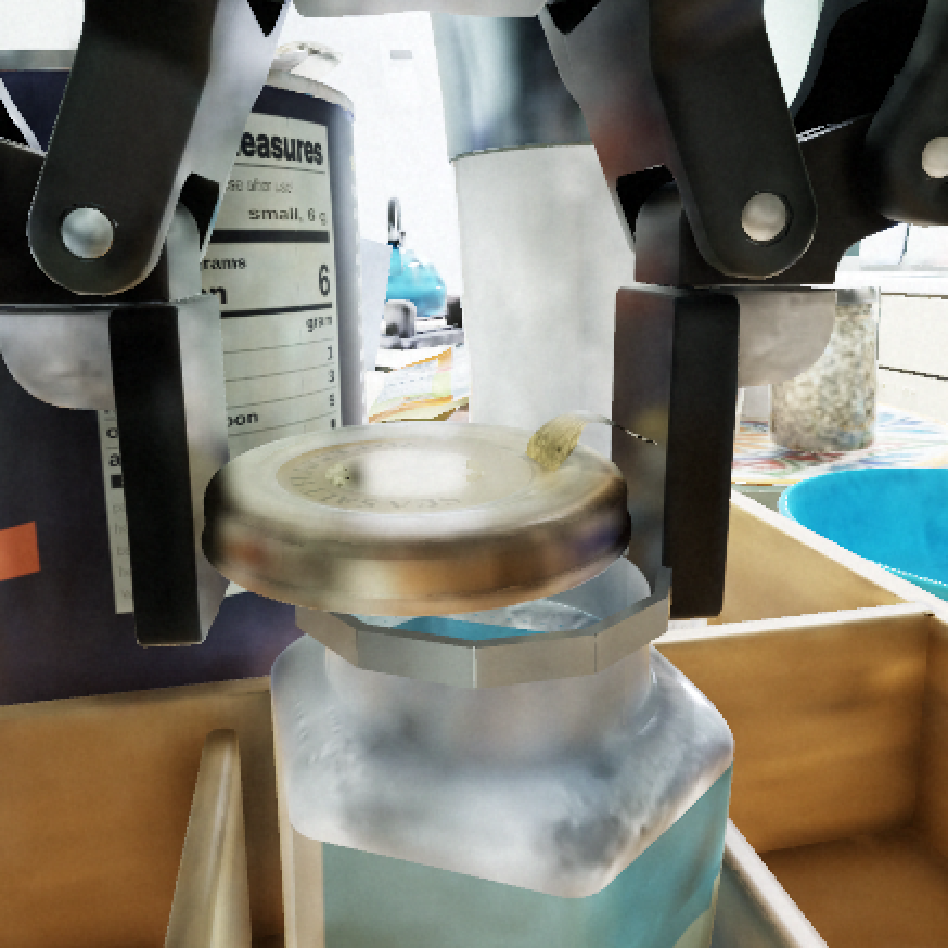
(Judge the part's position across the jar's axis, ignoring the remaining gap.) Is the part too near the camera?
No
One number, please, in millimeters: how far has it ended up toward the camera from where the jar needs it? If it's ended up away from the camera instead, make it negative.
-2.9 mm
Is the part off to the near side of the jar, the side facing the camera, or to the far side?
far
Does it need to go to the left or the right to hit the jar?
right
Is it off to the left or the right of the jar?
left
